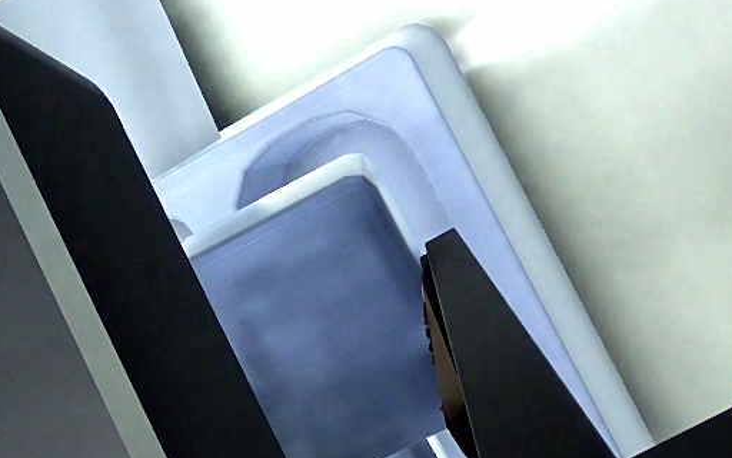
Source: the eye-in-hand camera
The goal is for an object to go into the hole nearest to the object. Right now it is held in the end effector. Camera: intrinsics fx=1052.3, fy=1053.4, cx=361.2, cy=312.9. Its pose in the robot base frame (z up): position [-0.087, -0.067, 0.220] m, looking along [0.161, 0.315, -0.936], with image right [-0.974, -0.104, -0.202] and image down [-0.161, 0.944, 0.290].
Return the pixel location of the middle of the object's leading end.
(326, 302)
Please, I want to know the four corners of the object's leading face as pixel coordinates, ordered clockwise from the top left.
(171, 244), (364, 143), (476, 359), (292, 448)
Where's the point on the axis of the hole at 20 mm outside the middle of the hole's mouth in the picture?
(320, 258)
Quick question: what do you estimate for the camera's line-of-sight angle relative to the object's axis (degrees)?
17.2°
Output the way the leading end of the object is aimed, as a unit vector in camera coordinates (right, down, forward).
[-0.01, -0.30, 0.95]
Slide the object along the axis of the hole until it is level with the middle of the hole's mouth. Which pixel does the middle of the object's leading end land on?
(410, 201)
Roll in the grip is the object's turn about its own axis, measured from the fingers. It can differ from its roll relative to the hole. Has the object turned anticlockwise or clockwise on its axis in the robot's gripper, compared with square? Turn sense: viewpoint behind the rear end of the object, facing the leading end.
clockwise
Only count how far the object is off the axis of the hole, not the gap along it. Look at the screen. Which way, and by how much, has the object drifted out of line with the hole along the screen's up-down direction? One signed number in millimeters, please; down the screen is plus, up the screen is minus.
-6.7 mm
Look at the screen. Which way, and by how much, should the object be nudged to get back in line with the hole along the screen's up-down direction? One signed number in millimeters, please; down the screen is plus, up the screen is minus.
+6.7 mm
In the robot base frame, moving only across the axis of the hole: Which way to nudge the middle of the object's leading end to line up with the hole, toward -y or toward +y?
+y
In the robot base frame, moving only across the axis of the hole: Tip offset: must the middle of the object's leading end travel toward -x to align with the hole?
no
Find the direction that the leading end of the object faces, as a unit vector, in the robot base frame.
[0.21, 0.01, -0.98]
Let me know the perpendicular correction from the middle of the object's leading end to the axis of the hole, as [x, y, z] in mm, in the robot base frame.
[11.9, 8.0, 0.0]
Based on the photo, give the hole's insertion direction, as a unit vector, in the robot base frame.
[0.00, 0.00, -1.00]
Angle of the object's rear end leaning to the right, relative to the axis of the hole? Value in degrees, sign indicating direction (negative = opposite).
+12.2
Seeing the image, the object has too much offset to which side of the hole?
The right
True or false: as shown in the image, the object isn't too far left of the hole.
True
